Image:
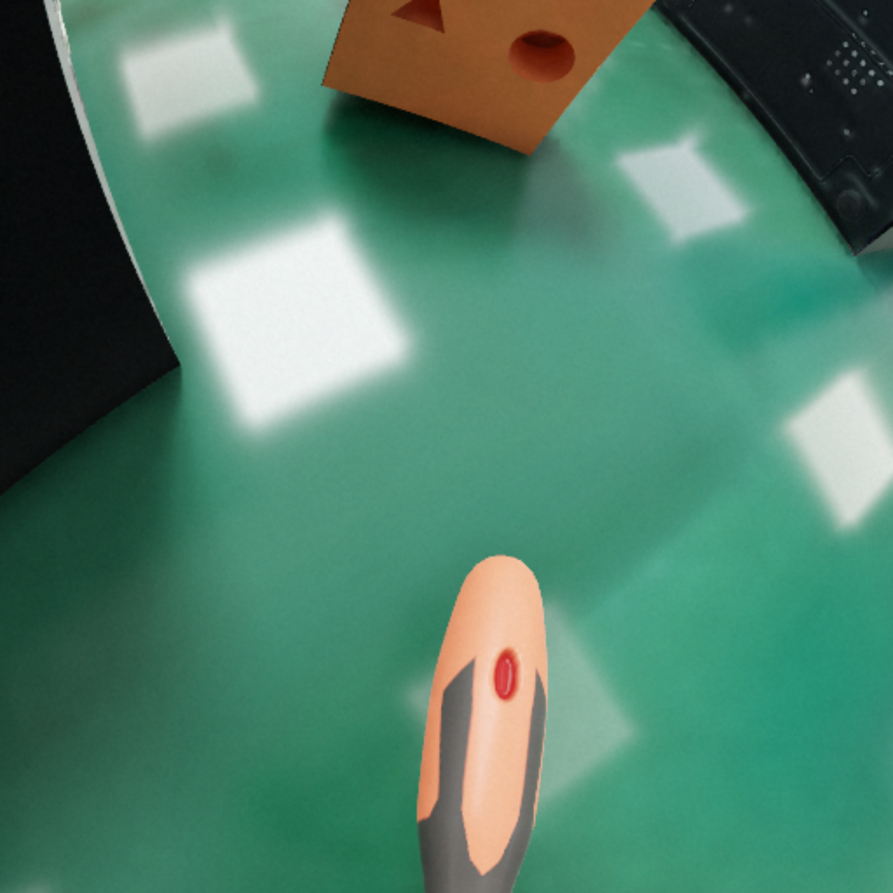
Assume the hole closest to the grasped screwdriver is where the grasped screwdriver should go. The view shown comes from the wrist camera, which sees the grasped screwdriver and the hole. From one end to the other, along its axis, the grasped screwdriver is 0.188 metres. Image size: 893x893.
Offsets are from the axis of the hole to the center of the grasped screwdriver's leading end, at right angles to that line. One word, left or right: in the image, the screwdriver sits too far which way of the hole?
left
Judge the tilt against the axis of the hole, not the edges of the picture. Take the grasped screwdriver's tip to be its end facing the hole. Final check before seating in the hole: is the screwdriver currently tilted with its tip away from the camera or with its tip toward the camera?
It is tilted with its tip 19° away from the camera.
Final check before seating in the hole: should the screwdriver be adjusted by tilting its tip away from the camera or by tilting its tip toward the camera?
It should be adjusted by tilting its tip 19° toward the camera.
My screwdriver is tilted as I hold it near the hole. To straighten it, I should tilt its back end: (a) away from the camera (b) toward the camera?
a
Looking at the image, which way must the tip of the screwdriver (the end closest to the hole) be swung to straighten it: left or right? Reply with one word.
left
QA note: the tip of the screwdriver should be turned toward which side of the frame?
Left
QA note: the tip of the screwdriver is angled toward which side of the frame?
Right
